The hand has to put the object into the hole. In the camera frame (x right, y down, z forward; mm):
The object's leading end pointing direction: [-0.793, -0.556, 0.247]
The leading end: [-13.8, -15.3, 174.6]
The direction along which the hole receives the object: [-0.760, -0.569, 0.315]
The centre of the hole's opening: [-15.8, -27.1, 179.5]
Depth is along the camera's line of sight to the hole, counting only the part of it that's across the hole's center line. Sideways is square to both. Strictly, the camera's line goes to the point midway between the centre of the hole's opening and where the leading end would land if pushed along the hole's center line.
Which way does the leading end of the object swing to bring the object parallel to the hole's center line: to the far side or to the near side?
far side
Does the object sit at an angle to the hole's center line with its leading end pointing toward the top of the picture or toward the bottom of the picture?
down
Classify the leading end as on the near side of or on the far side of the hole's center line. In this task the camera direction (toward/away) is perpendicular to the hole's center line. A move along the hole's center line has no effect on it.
near side
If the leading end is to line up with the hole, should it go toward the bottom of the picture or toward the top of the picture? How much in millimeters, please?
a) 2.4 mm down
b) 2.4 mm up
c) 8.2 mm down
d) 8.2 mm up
d
